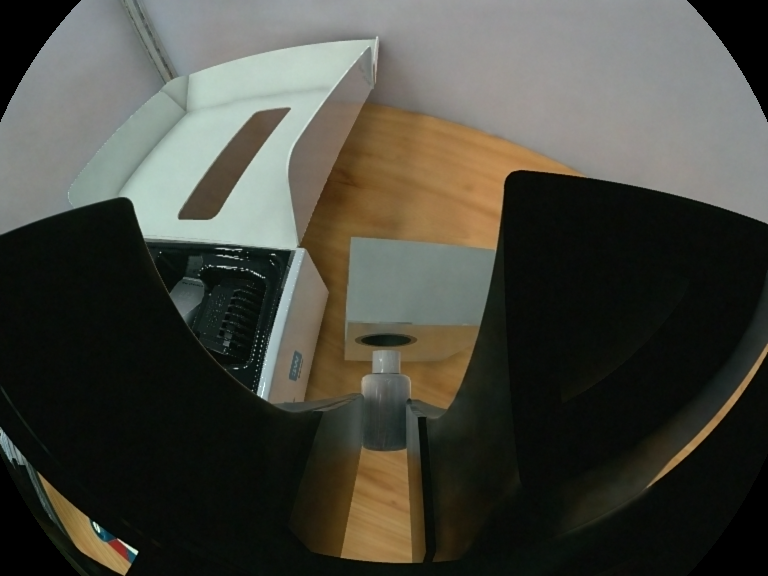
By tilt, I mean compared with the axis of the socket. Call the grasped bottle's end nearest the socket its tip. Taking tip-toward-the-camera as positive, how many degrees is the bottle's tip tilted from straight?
4 degrees
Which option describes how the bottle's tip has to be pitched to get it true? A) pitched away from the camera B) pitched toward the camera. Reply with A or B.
A
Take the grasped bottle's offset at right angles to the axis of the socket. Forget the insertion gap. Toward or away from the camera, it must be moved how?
Away from the camera
